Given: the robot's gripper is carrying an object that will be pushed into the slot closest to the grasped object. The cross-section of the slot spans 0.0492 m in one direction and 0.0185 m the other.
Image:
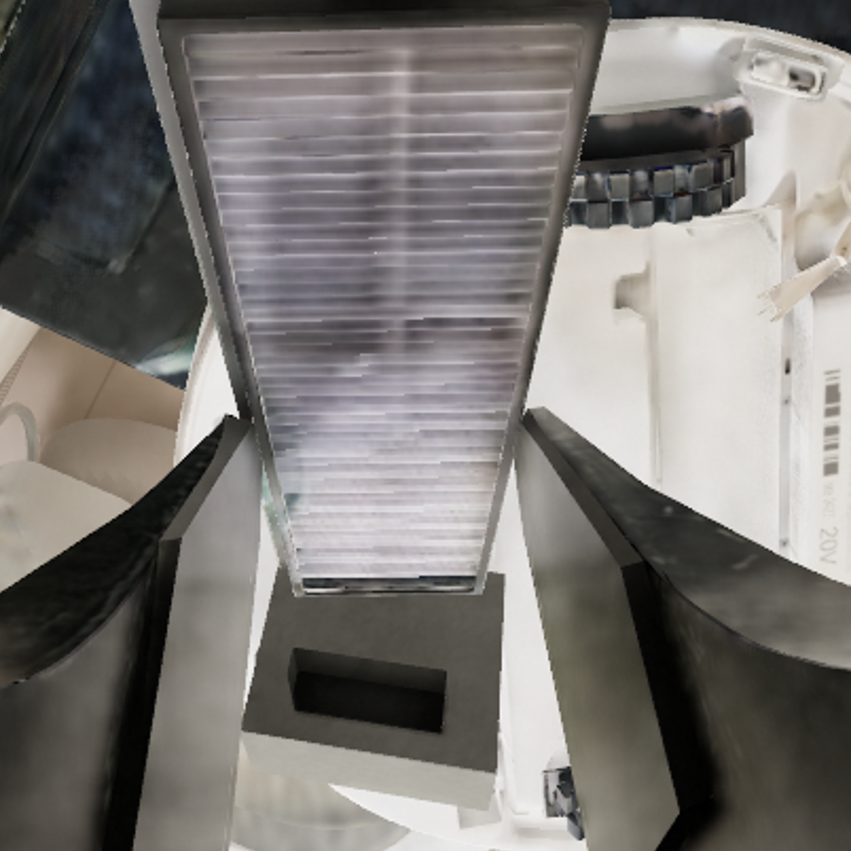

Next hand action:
Tilt the object's rear end 5° away from the viewer, pivoting on its leading end. Turn it 9° clockwise, as seen from its rear end. Shift the object 5.3 mm to the left and 11.1 mm away from the viewer. Then slide it straight in.

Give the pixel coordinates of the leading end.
[378, 567]

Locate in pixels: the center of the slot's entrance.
[364, 689]

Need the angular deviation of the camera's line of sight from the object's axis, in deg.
21

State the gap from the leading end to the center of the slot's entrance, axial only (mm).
103.1

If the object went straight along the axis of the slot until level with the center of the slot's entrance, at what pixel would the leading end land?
[384, 727]

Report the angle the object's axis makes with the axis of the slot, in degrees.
5
